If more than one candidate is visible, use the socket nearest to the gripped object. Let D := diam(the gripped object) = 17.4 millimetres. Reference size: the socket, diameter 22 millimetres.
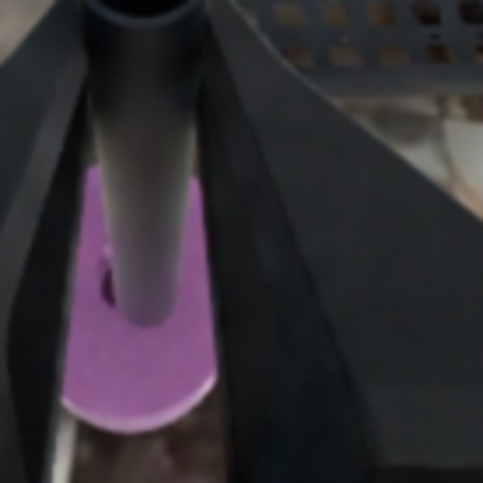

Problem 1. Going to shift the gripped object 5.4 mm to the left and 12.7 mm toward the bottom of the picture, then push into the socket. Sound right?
No. That move goes the wrong way. Shift the gripped object 5.4 mm to the left and 12.7 mm toward the top of the picture. Then guide it straight in.

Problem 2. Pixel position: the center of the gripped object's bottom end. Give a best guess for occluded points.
(146, 289)

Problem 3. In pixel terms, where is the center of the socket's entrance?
(131, 272)

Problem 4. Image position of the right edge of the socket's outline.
(166, 272)

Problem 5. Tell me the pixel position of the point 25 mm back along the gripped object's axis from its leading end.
(146, 260)

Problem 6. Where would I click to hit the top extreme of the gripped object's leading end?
(147, 253)

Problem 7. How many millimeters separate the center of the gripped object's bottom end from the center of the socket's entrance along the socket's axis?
Can't tell exactly when looking along the axis: about 26 to 52 mm. A look from the side would help.

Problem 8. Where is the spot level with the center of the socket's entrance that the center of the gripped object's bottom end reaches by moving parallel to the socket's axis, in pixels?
(147, 319)

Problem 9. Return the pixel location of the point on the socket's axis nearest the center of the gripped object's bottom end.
(128, 238)
